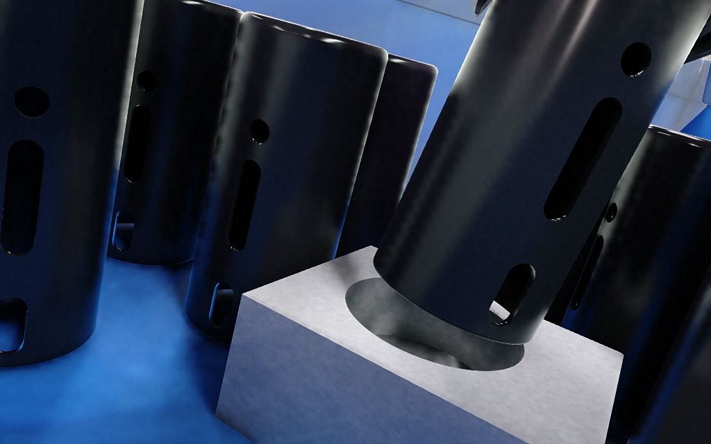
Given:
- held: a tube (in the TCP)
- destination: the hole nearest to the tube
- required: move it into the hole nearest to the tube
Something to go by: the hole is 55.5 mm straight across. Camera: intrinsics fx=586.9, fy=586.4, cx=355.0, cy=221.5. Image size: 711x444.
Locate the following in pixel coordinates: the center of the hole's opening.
[434, 318]
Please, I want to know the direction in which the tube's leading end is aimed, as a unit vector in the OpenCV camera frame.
[-0.40, 0.89, 0.22]
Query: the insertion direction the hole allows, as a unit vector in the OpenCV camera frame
[-0.25, 0.93, 0.28]
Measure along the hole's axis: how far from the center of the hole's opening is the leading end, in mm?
8 mm
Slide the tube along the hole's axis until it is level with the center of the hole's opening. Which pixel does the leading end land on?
[443, 318]
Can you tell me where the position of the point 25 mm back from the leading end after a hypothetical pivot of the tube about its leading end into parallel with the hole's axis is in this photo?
[476, 219]
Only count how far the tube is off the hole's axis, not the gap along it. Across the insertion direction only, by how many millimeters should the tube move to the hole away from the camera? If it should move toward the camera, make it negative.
-2 mm
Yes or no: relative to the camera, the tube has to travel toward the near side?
Yes
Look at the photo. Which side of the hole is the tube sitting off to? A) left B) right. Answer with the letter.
B
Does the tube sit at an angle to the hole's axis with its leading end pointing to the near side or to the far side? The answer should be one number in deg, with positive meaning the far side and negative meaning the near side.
-4.6
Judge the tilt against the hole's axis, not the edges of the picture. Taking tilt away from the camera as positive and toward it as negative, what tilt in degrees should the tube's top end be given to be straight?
-4.6°
